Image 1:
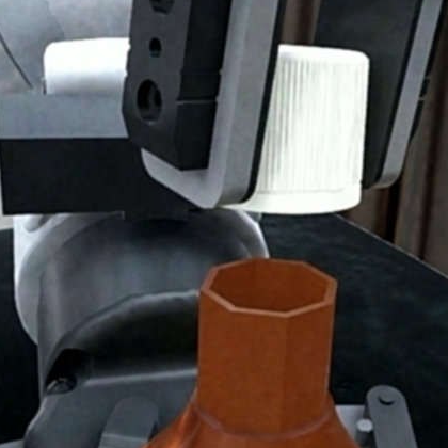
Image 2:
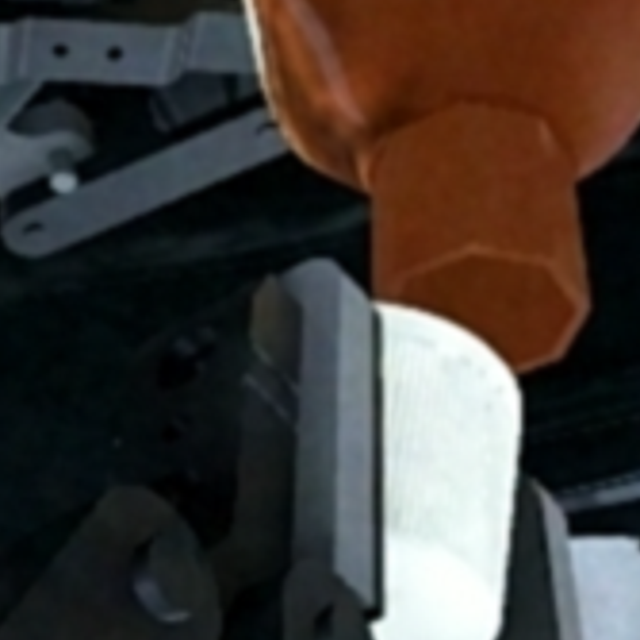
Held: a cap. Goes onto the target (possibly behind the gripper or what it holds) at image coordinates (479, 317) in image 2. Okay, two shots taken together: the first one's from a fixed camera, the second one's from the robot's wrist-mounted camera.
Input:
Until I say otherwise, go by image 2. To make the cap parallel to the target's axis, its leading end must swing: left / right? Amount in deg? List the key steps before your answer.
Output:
Leading end at [378, 396]
10 mm back along its center line: [364, 476]
If it were straight, that would be at [378, 477]
The difference has a component of 14.5 px left
At about 10.19 px/mm, that's 14.5 / 10.19 = 1.4 mm
Its rear end leans asin(1.4 / 10) = 8° that way, so its leading end points right
So: Left, 8°
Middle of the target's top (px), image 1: [270, 284]
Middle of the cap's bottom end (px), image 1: [276, 195]
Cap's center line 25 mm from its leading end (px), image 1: [283, 49]
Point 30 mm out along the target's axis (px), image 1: [280, 109]
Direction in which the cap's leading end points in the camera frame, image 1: [-0.07, 0.97, 0.23]
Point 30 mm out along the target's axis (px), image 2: [495, 559]
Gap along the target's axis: 11.9 mm
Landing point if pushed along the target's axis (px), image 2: [378, 308]
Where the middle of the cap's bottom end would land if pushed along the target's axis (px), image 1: [272, 258]

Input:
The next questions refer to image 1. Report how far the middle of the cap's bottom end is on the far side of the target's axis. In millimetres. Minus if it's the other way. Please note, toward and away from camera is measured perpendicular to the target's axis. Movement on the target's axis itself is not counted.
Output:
11.1

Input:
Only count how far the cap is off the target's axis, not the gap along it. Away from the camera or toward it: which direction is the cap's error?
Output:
Away from the camera.

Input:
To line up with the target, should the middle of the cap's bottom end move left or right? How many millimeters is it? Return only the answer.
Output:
Left, 0.1 mm
